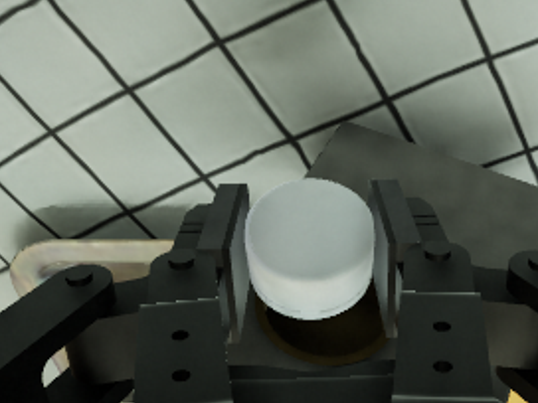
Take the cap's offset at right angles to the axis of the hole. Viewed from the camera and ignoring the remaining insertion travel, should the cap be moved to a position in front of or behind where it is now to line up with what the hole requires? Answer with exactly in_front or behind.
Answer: in_front
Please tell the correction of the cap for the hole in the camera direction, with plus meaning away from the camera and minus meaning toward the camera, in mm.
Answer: -1.3 mm
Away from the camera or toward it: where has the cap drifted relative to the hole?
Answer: Away from it
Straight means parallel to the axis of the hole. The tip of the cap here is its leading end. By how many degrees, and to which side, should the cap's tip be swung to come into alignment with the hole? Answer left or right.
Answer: 5 degrees, left
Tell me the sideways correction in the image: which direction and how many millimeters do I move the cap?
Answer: Right, 5.4 mm
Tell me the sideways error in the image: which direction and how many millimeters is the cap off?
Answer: Left, 5.4 mm
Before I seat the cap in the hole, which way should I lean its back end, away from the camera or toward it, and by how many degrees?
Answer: Away from the camera, by 7 degrees.
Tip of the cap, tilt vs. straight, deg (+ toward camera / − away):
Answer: -7°
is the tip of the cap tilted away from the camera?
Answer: yes
